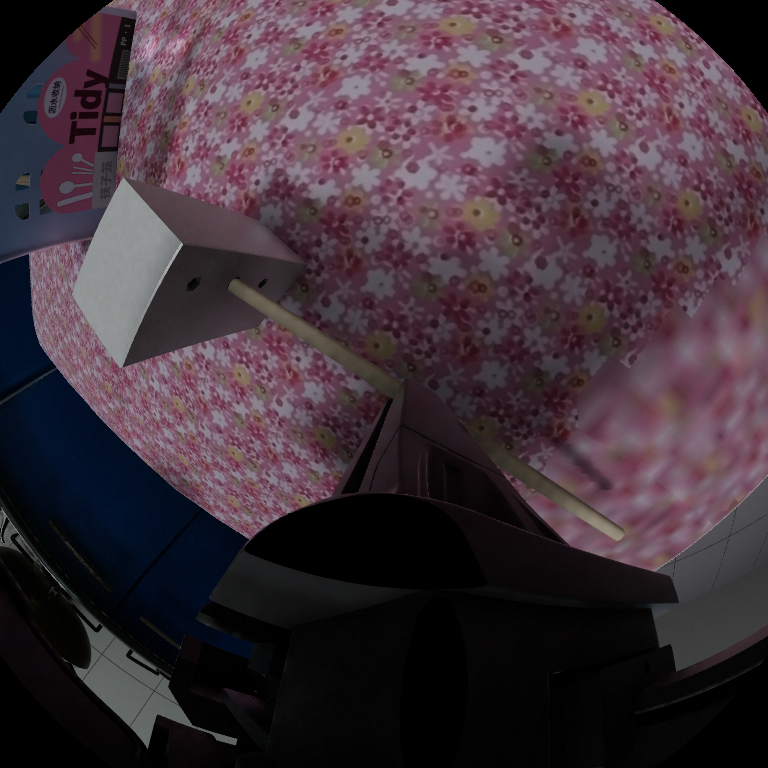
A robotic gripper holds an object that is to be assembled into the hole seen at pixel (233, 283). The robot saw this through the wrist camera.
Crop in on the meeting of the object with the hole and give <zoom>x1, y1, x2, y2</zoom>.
<zoom>190, 230, 340, 380</zoom>
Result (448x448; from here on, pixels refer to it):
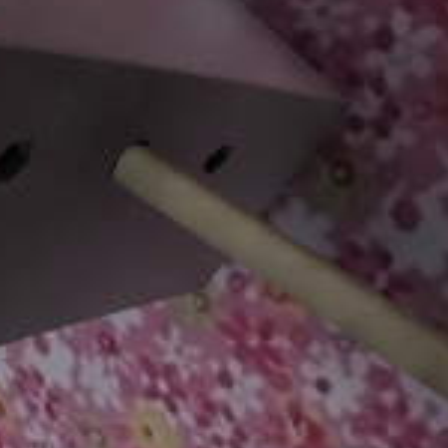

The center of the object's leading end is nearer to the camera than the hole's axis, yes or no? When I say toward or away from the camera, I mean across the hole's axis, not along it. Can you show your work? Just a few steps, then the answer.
Leading end at (126, 160), hole at (130, 159)
Gap along the axis ≈ 3.2 mm
Pushed straight in, it lands at (106, 140)
Its miss has a component of 29.8 px nearer to the camera
Scale that way ≈ 3.99 px/mm
Offset = 29.8 / 3.99 = 7.5 mm
Final answer: Yes

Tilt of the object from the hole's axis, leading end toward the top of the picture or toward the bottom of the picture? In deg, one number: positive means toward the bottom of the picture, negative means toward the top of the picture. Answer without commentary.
11
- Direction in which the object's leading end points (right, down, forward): [-0.83, -0.54, -0.16]
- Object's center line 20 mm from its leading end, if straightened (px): (259, 294)
